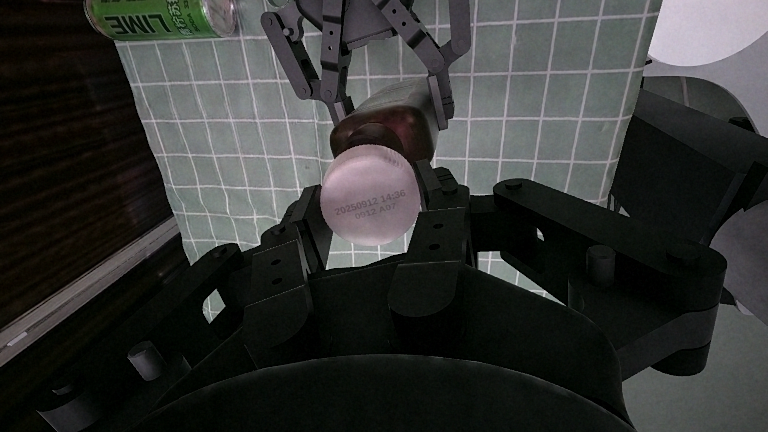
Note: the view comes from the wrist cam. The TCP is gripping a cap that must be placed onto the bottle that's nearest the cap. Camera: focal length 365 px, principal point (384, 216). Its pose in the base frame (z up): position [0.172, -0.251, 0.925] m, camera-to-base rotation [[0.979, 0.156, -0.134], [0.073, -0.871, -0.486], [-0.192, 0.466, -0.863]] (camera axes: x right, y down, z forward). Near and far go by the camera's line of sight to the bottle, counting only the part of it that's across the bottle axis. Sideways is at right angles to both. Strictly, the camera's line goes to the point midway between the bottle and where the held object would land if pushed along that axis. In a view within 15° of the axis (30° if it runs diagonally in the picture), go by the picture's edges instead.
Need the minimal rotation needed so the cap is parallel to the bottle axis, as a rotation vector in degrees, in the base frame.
[0, -14, 0]
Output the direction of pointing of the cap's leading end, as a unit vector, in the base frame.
[-0.24, -0.01, -0.97]
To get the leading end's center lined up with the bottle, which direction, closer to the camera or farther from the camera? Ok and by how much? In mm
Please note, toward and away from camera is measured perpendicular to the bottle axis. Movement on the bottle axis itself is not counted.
farther, 6.4 mm
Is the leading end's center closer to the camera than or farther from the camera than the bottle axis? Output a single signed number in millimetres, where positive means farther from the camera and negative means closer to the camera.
-6.4
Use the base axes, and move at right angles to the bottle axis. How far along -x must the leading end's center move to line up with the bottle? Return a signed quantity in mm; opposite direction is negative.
9.2
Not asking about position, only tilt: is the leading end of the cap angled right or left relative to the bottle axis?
left
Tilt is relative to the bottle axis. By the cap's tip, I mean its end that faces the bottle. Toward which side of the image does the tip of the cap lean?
Left
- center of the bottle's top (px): (366, 167)
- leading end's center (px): (370, 189)
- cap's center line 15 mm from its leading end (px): (370, 205)
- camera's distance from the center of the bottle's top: 19.3 cm
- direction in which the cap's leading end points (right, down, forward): [-0.05, -0.49, 0.87]
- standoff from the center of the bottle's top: 31.7 mm
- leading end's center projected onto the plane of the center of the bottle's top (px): (384, 164)
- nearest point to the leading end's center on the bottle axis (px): (349, 192)
